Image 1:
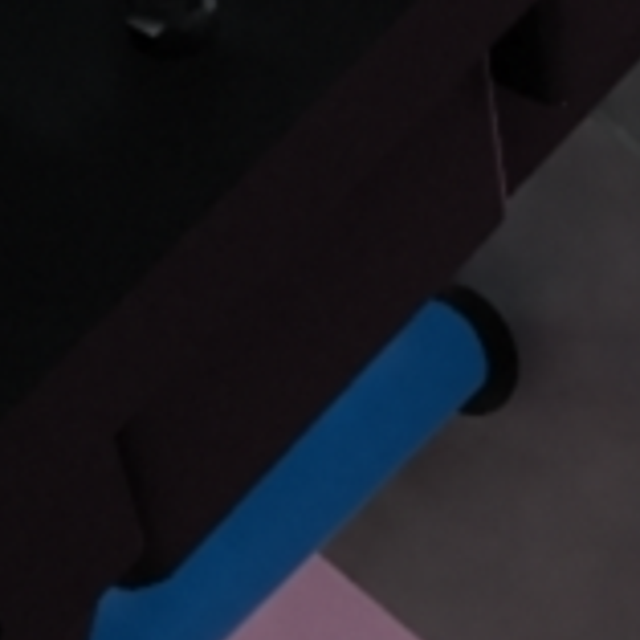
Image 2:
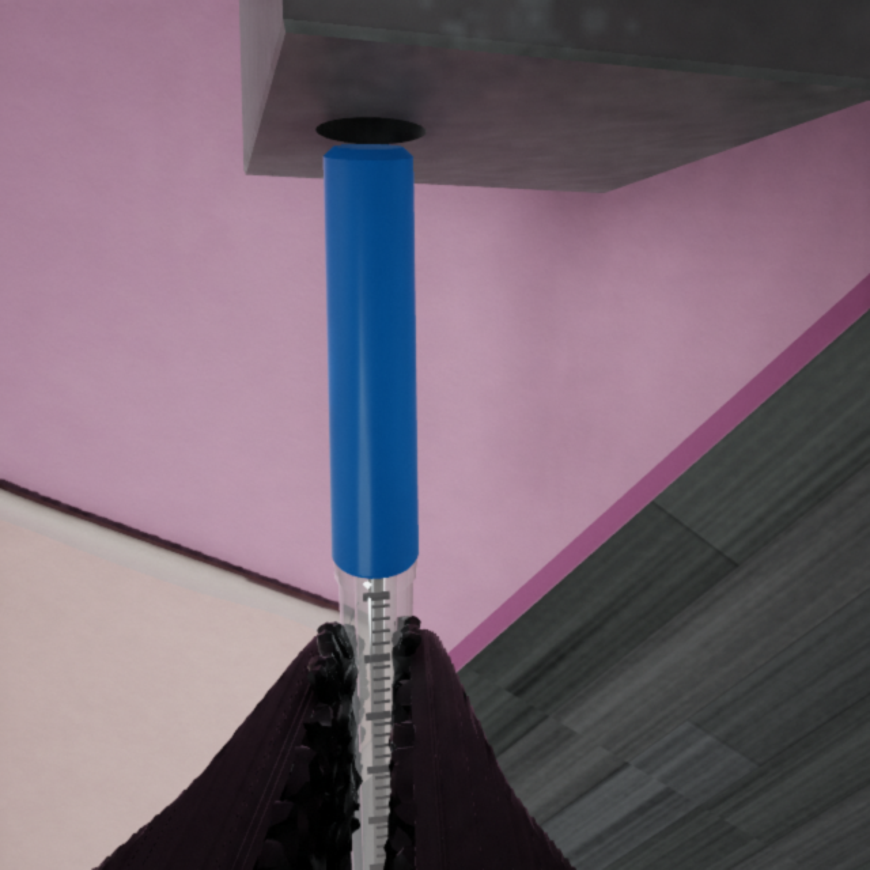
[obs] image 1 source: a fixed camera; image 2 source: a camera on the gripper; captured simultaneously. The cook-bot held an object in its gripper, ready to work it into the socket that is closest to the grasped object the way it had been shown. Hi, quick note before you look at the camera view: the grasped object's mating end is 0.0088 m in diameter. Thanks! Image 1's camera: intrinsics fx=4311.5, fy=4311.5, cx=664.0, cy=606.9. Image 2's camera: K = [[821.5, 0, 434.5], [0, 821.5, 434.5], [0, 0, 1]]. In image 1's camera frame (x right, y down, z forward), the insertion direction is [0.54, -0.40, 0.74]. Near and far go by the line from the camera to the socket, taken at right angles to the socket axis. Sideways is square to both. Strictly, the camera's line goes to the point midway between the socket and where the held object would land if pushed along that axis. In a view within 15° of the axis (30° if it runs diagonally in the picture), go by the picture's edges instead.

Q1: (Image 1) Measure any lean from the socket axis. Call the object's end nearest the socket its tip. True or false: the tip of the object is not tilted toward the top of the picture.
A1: False
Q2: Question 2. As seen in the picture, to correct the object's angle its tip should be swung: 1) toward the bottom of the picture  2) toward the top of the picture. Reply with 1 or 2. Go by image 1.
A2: 1
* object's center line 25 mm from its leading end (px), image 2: (373, 416)
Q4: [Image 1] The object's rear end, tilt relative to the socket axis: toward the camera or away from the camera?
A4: away
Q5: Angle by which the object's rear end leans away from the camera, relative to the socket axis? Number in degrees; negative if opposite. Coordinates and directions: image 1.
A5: 13
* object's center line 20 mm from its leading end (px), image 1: (260, 514)
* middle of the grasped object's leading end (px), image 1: (447, 336)
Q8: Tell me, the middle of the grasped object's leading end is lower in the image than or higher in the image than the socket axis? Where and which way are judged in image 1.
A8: higher
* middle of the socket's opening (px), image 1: (460, 349)
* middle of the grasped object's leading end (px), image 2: (368, 146)
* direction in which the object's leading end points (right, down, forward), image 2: [0.01, -0.92, -0.40]
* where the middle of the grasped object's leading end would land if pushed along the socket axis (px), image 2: (368, 126)
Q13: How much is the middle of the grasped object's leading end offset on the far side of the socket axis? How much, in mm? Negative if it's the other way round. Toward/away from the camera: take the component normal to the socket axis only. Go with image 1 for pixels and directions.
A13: -1.1
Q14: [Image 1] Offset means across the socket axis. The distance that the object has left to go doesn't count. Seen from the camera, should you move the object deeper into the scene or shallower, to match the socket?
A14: Deeper
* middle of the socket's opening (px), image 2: (371, 131)
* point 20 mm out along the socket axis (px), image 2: (373, 360)
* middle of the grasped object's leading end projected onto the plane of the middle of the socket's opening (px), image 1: (461, 328)
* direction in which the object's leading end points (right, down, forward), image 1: [0.58, -0.61, 0.54]
